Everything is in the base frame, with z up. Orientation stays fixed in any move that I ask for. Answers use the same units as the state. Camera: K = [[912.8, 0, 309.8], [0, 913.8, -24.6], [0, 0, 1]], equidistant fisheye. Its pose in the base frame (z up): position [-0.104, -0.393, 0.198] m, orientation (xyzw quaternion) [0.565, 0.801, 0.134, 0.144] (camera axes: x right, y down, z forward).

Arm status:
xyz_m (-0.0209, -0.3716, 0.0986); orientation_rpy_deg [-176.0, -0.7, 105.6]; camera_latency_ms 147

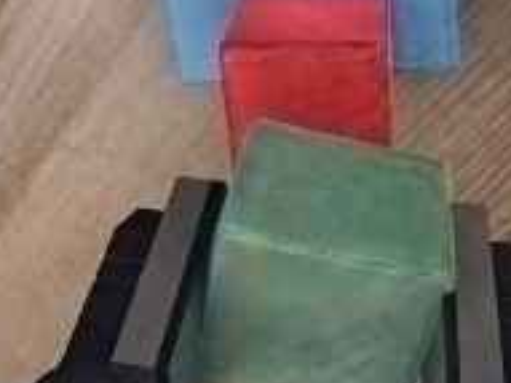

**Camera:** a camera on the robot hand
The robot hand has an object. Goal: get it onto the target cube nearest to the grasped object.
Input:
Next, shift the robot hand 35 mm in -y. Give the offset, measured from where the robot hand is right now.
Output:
(0.0000, -0.0350, 0.0000)
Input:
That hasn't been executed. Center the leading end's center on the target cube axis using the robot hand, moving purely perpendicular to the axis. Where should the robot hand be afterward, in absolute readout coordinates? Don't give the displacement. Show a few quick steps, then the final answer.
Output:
Now at (-0.0209, -0.3716, 0.0986)
Move by (-0.0006, -0.0063, 0.0000)
x: -0.0209 - 0.0006 = -0.0215
y: -0.3716 - 0.0063 = -0.3779
z: 0.0986 + 0.0000 = 0.0986
=> (-0.0215, -0.3779, 0.0986)
